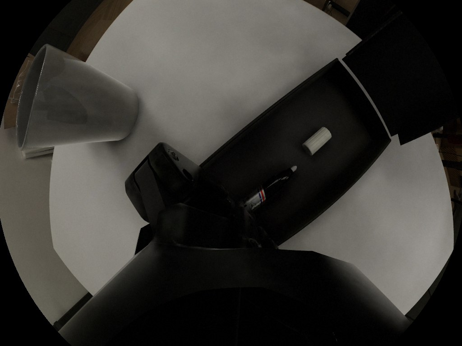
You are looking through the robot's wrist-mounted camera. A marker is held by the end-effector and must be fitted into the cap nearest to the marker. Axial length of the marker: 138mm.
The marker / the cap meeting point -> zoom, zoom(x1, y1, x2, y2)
zoom(250, 110, 350, 210)
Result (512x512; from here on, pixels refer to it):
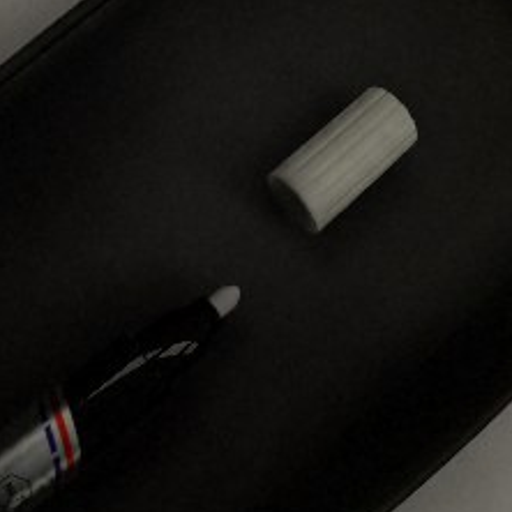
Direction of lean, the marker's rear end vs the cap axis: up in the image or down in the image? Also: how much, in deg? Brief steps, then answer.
Leading end at [239, 287]
50 mm back along its center line: [24, 463]
If it were straight, that would be at [23, 462]
The difference has a component of 1.5 px down in the image
At about 5.48 px/mm, that's 1.5 / 5.48 = 0.3 mm
Its rear end leans asin(0.3 / 50) = 0° that way
Answer: 0°
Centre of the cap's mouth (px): [291, 205]
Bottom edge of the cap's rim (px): [311, 230]
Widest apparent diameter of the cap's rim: 65 px
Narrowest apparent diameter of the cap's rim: 18 px
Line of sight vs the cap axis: 74°
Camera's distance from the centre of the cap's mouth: 15.4 cm
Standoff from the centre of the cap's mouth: 17.0 mm
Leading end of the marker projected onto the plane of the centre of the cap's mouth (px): [307, 228]
